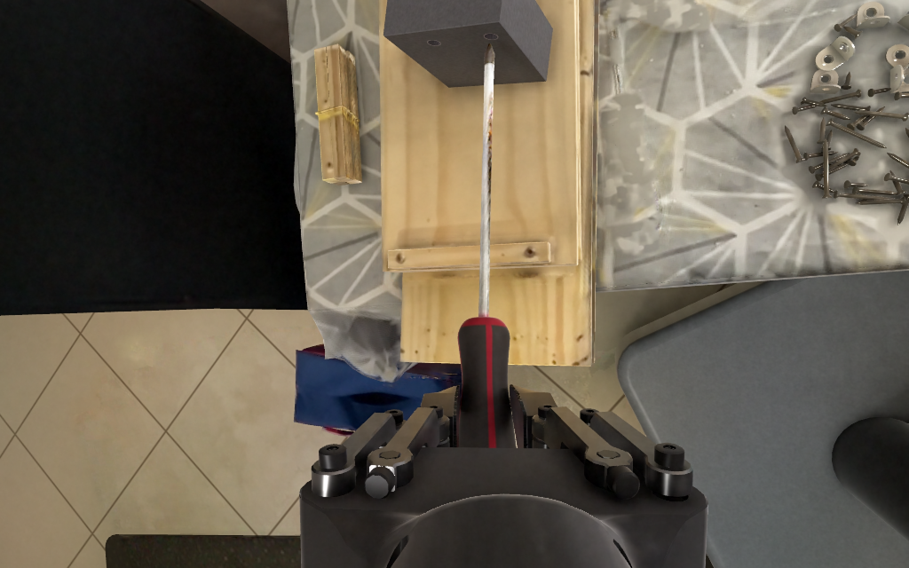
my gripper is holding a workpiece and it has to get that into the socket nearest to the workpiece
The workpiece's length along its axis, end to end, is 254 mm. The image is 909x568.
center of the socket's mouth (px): (490, 36)
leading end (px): (489, 44)
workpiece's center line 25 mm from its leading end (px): (489, 86)
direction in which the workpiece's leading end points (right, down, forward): [0.01, -0.97, 0.23]
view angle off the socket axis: 66 degrees
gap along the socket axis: 6 mm
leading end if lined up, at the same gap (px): (489, 47)
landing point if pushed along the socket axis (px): (490, 33)
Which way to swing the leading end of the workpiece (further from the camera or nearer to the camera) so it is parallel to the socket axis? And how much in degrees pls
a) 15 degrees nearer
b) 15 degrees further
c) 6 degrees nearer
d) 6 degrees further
a
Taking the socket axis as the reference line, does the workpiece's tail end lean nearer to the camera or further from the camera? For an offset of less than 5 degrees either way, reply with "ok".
nearer
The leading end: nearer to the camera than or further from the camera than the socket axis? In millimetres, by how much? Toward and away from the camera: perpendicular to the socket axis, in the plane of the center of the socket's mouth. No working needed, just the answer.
4 mm nearer
